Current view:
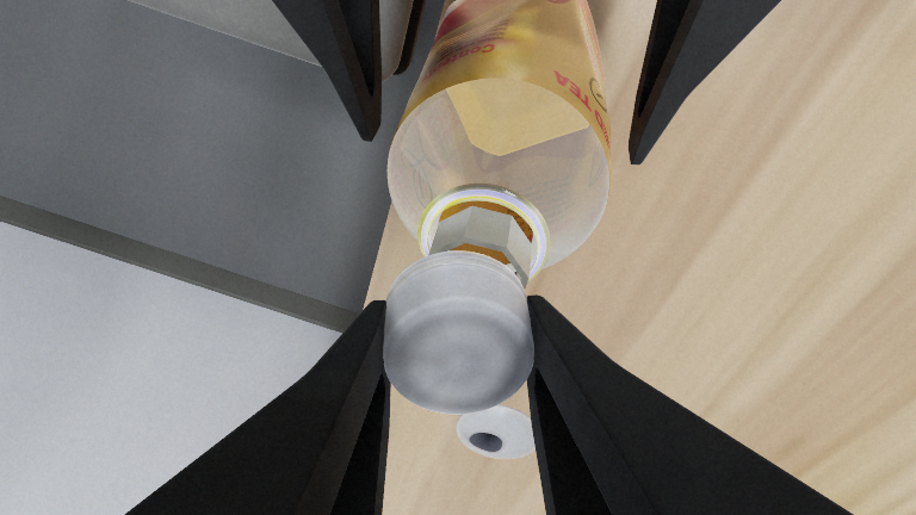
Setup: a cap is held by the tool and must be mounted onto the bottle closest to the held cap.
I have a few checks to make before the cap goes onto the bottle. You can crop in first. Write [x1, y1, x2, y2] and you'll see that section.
[330, 150, 540, 360]
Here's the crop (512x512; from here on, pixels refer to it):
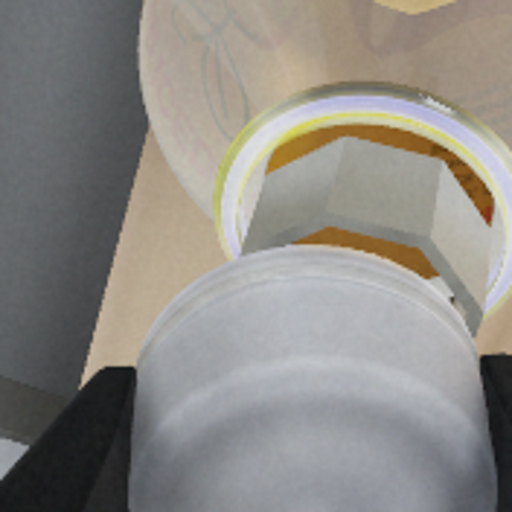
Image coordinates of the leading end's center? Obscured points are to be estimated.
[308, 393]
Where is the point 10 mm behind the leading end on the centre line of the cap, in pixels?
[311, 469]
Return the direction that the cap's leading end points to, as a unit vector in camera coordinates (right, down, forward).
[-0.03, -0.53, 0.85]
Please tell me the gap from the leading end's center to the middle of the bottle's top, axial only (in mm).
9.5 mm
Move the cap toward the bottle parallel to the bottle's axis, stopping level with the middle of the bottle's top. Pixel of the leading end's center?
[324, 323]
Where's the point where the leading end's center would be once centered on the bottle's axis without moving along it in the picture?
[336, 390]
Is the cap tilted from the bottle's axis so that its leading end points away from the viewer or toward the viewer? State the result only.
away
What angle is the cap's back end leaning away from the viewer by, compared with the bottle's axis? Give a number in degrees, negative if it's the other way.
-7
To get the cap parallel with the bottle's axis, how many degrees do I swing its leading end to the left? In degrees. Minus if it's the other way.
-10
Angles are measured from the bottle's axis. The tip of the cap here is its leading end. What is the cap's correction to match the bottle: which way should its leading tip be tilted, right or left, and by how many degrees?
Right, 10 degrees
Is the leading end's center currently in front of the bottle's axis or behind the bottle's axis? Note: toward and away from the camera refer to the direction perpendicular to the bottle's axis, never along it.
behind
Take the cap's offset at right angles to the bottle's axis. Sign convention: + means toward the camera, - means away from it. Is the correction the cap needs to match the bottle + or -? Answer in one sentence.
The correction is +.
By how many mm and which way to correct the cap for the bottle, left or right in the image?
2.3 mm right
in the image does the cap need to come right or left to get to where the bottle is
right
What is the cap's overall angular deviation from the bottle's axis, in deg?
12 deg
